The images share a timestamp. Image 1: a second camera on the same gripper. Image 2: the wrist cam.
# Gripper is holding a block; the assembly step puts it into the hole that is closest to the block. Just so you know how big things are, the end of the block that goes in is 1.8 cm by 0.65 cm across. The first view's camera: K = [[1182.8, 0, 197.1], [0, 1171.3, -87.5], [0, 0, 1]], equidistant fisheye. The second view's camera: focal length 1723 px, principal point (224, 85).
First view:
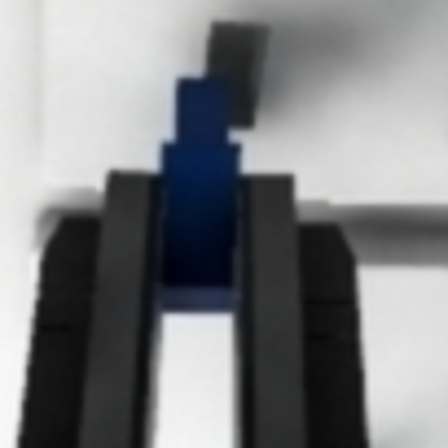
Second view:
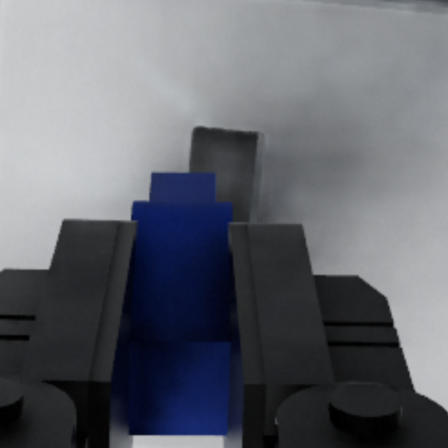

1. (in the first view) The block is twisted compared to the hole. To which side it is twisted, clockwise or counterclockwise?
Counterclockwise
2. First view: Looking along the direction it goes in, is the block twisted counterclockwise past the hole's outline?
Yes.
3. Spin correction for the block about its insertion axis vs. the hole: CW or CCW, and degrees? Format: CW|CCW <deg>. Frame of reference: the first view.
CW 5
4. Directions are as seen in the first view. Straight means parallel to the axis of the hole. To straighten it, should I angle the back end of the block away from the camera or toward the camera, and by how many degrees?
Toward the camera, 15 degrees
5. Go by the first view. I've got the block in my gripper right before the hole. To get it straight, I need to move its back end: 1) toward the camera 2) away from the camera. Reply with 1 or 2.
1
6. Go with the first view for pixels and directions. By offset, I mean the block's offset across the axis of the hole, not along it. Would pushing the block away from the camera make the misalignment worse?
Yes
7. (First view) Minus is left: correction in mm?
3.9 mm
